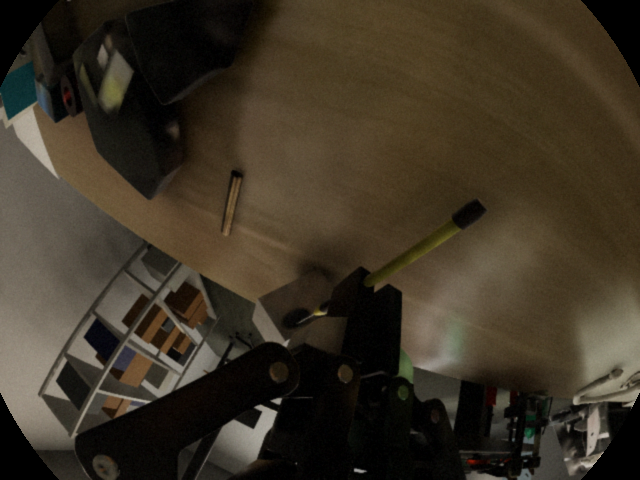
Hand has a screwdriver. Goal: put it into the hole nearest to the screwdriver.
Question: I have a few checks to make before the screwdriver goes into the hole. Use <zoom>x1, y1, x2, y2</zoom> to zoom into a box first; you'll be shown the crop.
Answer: <zoom>250, 270, 350, 370</zoom>
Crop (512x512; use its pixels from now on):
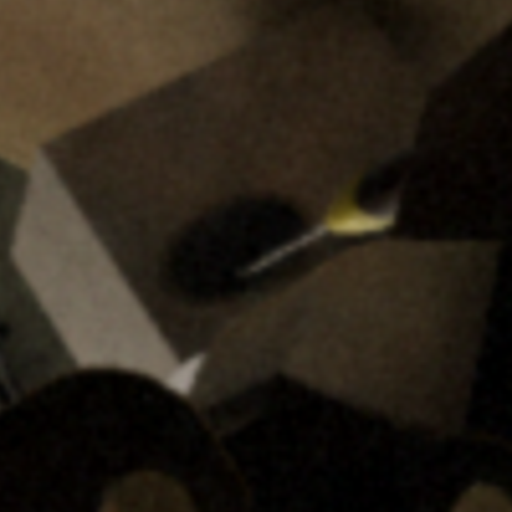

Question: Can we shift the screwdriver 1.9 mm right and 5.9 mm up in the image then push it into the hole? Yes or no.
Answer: No. Swing the screwdriver's tail end 12° left, pivoting on its leading end. Then make that move, and push it straight in.
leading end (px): x=233, y=276
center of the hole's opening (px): x=238, y=247
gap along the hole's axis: 6.6 mm
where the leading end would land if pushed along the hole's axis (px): x=220, y=291
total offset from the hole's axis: 6.2 mm
